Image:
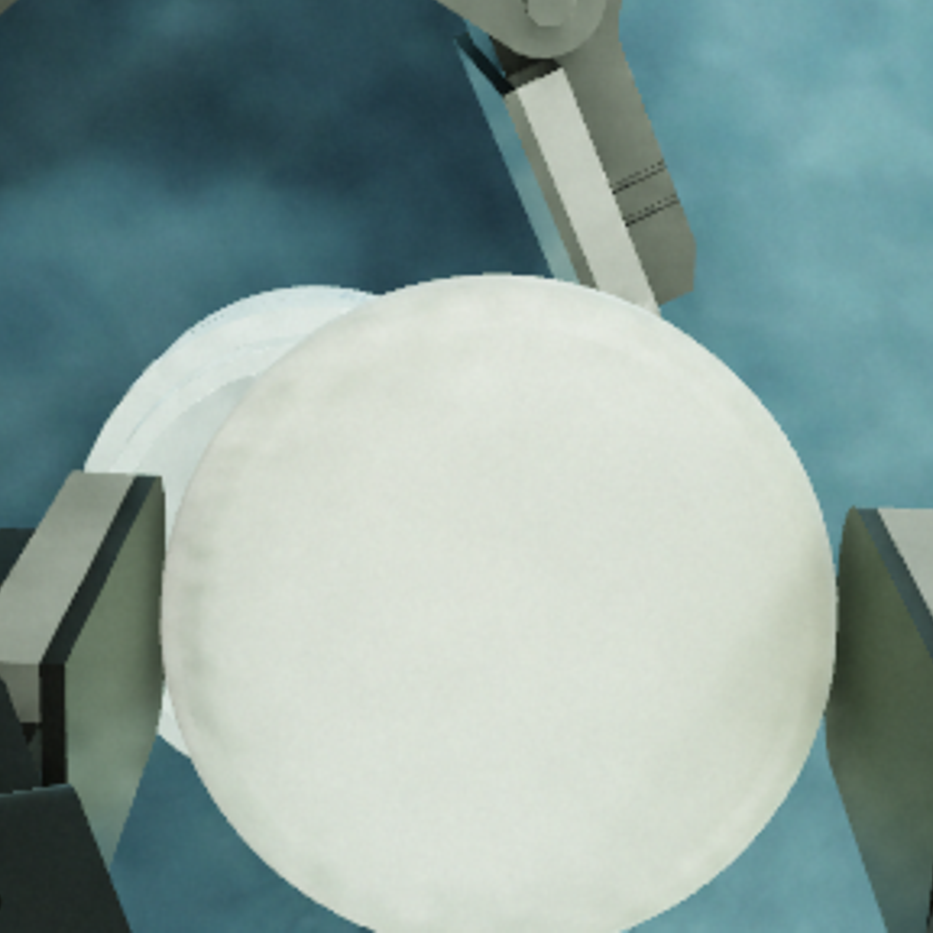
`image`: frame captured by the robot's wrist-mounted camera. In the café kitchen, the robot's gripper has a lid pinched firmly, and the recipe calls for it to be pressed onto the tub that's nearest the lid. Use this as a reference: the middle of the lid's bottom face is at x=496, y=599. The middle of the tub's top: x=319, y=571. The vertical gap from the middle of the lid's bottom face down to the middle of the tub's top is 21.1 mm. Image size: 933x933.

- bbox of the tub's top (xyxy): [88, 344, 546, 792]
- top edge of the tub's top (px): x=317, y=341
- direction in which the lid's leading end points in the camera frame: [-0.01, -0.05, 1.00]
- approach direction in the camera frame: [-0.08, -0.11, 0.99]
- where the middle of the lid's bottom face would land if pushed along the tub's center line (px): x=474, y=547

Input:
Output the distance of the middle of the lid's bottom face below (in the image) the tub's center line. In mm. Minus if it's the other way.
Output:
-2

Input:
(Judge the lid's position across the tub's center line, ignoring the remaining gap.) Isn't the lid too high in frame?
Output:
Yes

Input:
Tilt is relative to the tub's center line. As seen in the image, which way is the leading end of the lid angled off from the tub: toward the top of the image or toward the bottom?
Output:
bottom

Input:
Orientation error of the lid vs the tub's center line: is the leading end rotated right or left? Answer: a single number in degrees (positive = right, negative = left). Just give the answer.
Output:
+4
